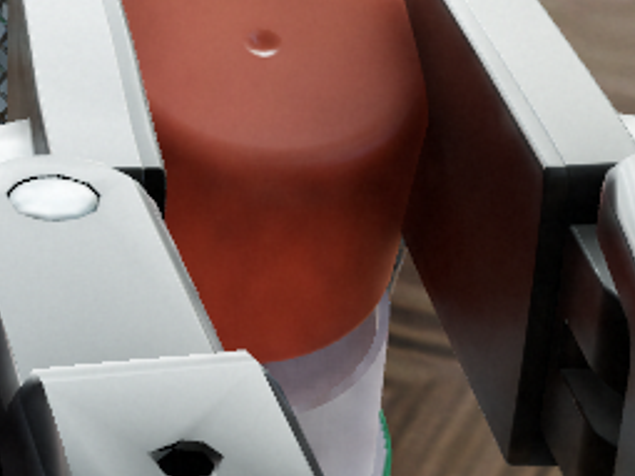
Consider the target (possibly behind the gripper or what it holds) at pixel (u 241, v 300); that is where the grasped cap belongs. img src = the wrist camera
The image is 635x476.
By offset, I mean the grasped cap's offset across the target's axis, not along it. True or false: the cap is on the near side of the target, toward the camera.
False
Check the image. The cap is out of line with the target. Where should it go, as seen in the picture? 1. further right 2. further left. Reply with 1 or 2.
1
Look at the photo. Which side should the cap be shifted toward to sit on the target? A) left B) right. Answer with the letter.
B
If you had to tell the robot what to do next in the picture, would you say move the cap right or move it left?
I'd say move it right.
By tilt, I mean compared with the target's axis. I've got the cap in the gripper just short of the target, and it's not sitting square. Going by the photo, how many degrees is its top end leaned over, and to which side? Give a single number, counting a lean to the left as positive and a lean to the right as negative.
-6°
